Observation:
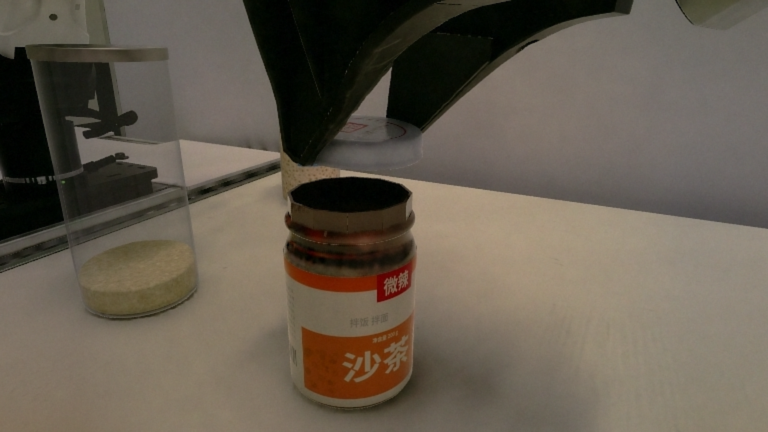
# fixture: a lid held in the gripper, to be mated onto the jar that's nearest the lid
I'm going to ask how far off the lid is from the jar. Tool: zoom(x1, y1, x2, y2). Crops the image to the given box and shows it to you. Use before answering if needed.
zoom(220, 20, 460, 260)
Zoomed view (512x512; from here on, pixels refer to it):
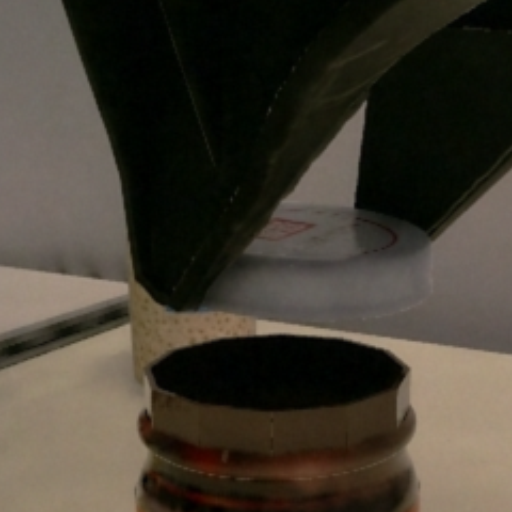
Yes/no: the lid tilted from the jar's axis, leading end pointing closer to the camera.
no
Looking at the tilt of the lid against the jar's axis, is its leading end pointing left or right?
left
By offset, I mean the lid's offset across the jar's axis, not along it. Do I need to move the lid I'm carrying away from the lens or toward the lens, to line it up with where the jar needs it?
I need to move it toward the lens.
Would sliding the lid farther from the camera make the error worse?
Yes
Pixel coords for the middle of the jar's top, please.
(277, 367)
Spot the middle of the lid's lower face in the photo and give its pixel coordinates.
(291, 278)
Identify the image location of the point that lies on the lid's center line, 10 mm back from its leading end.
(293, 234)
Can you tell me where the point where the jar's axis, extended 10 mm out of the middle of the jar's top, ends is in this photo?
(277, 321)
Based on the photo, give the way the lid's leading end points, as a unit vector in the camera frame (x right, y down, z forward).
[-0.07, 0.92, 0.38]
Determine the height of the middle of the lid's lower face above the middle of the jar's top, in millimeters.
15
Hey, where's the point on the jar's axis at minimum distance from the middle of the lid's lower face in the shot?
(276, 299)
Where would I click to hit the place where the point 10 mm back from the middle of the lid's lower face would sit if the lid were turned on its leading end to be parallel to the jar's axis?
(291, 234)
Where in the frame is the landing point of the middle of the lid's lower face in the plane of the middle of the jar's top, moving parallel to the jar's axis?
(292, 342)
